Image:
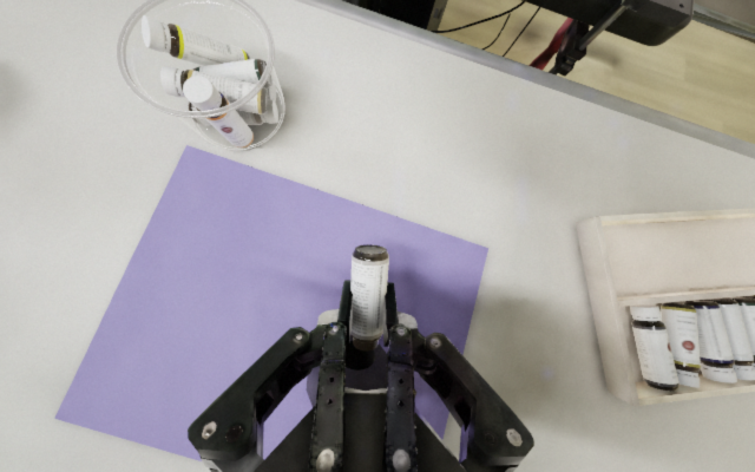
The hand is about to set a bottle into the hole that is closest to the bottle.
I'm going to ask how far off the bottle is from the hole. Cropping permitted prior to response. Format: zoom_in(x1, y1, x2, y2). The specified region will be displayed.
zoom_in(300, 220, 470, 390)
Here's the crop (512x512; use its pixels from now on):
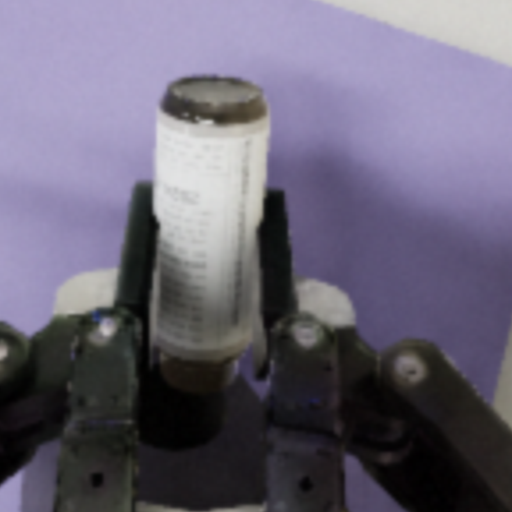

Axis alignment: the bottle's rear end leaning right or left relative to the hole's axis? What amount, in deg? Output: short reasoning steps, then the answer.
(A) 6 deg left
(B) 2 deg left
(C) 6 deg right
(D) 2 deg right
Leading end at x=199, y=367
50 mm back along its center line: x=210, y=174
If it were straight, that would be at x=233, y=182
The difference has a component of 24.0 px left
At about 4.57 px/mm, that's 24.0 / 4.57 = 5.3 mm
Its rear end leans asin(5.3 / 50) = 6° that way, so its leading end points right
Answer: A

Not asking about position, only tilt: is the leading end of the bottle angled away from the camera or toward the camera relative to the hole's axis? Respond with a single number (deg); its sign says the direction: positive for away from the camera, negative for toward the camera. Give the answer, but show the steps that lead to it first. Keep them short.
If it were straight, the bottle would be seen about 49° from end-on
It's seen about 52° from end-on
Its rear end leans 52 - 49 = 3° away from the camera, so its leading end points toward the camera
Answer: -3

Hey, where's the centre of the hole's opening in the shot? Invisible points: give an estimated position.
x=171, y=403

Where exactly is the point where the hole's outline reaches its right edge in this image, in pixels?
x=228, y=413

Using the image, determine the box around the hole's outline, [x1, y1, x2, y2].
[113, 362, 228, 450]

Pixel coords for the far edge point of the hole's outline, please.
x=179, y=363

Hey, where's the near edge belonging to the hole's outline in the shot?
x=162, y=449

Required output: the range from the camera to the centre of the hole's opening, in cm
20.4 cm

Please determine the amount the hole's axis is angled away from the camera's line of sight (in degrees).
47

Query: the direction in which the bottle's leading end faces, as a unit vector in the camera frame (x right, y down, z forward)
[-0.06, 0.97, 0.25]

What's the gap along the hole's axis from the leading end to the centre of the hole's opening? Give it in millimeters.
11.7 mm

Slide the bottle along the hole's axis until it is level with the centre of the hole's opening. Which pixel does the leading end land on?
x=192, y=406
